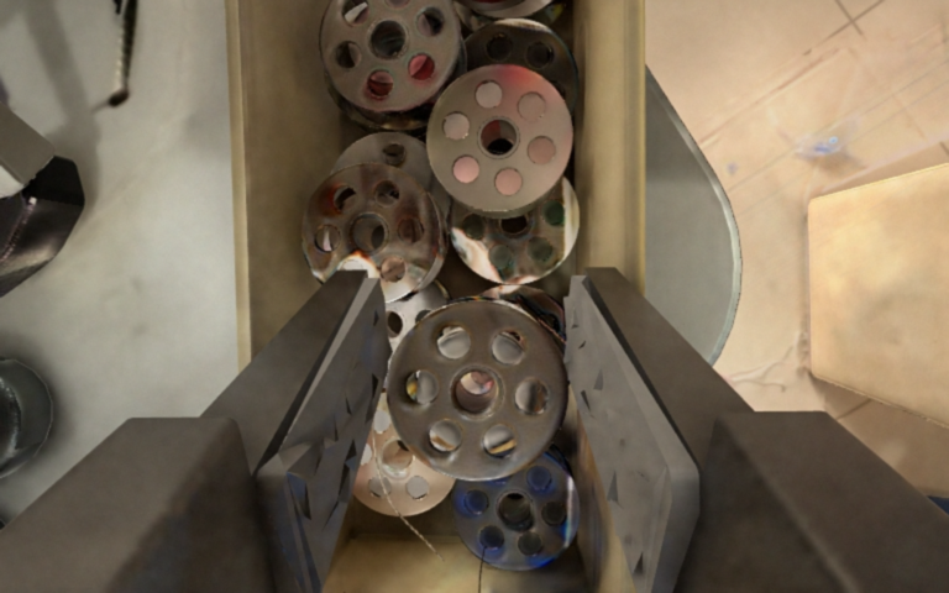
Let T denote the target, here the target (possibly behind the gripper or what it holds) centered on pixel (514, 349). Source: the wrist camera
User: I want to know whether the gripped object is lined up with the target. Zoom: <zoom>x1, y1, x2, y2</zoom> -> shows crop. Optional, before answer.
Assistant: <zoom>340, 190, 630, 480</zoom>
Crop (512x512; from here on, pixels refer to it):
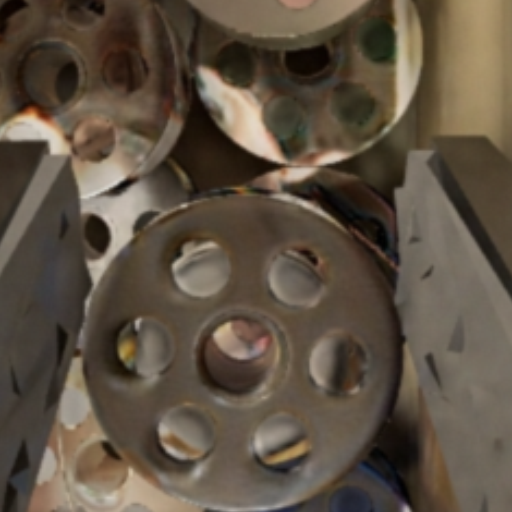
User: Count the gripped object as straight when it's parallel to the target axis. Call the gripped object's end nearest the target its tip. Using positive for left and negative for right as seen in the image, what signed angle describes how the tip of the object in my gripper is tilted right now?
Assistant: 4°
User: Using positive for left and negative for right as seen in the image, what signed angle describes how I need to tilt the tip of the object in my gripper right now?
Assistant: -4°
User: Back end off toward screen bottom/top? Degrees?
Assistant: Toward screen bottom, 2°
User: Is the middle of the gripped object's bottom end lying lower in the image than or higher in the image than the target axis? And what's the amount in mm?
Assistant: lower, 1.9 mm
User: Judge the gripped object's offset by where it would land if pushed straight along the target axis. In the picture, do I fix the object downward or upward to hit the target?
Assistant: Fix it upward in the picture.
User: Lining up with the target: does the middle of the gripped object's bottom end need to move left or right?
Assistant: right
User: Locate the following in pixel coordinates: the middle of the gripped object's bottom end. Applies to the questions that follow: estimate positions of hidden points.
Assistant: (243, 326)
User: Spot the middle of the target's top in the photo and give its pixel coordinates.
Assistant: (307, 281)
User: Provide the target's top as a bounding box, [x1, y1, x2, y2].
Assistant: [192, 166, 424, 395]
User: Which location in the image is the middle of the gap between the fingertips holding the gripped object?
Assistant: (240, 232)
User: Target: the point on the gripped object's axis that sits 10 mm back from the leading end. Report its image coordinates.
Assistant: (242, 353)
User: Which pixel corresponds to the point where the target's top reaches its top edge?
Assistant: (307, 165)
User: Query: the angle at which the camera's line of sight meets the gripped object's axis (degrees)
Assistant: 13°
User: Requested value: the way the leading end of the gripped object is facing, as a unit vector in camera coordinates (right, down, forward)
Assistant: [0.02, -0.06, 1.00]
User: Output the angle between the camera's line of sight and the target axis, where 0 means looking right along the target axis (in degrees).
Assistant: 8°
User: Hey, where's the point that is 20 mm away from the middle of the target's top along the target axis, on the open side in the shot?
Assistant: (306, 310)
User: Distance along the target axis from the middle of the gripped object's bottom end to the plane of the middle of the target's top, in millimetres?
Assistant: Can't tell exactly from nearly end-on: roughly 11 to 22 mm. A look from the side would help.
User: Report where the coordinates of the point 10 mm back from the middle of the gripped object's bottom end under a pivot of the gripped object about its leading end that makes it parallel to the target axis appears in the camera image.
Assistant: (234, 349)
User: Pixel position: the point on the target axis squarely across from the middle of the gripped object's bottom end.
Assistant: (306, 307)
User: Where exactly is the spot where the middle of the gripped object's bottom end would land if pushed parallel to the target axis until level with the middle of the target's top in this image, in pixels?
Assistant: (255, 297)
